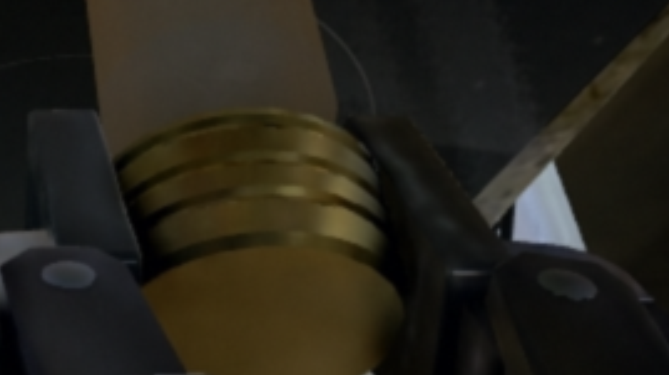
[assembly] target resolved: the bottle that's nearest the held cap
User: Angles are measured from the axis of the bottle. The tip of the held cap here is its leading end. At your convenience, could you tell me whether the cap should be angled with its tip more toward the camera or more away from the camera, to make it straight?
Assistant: Toward

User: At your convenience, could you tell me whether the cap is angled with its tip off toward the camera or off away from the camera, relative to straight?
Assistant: Away

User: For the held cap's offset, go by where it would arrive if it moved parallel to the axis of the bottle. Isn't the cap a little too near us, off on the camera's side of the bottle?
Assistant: No

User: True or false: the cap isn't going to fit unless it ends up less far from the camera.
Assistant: True

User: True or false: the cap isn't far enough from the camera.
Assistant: False
